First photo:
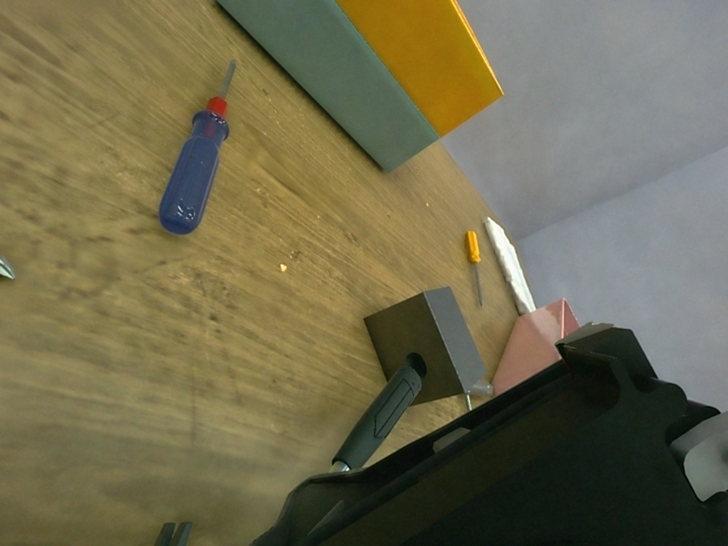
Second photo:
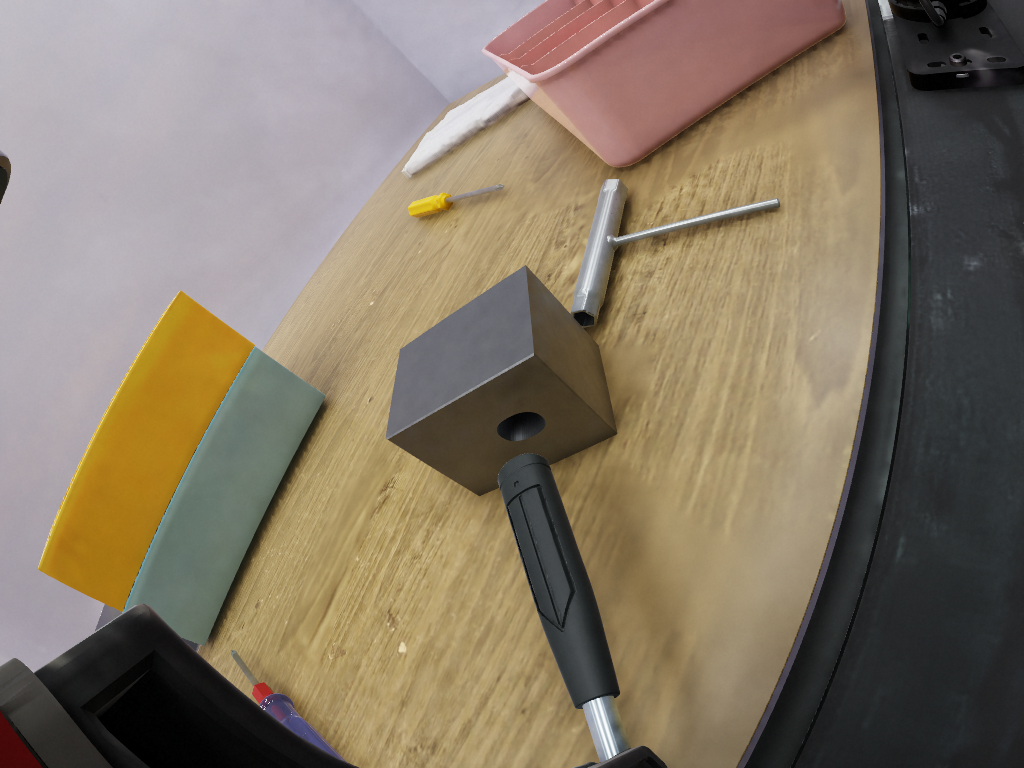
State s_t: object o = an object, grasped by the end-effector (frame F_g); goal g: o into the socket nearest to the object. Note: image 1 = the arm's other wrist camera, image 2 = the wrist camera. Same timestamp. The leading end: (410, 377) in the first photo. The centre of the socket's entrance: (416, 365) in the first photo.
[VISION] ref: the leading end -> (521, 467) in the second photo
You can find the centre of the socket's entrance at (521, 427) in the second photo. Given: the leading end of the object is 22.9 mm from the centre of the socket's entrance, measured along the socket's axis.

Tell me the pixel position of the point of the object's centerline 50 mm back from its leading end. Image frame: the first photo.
(374, 424)

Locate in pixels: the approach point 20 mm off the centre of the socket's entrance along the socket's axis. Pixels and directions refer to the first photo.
(403, 373)

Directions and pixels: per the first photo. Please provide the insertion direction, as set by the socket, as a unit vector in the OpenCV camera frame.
[0.55, -0.04, 0.83]

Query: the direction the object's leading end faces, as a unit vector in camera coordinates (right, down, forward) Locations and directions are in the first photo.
[0.49, -0.25, 0.84]

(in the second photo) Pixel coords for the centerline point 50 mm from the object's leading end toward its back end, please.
(562, 596)

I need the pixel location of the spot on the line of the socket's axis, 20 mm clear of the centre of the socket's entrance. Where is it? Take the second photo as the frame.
(523, 471)

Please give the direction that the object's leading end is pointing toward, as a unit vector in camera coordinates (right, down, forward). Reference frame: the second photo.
[-0.22, -0.63, 0.74]

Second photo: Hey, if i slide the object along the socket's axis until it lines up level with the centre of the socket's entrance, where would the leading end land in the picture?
(519, 415)

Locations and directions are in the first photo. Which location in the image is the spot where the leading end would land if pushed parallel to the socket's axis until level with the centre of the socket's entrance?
(424, 368)

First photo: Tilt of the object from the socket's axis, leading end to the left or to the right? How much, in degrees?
left, 4°

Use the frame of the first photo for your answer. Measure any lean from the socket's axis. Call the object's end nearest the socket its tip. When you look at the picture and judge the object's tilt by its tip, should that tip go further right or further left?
The tip should go further right.

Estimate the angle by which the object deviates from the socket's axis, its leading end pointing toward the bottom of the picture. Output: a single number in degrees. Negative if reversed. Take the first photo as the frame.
-12

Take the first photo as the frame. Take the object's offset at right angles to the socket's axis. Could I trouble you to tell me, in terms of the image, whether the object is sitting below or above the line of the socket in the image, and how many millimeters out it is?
Below, 0.6 mm
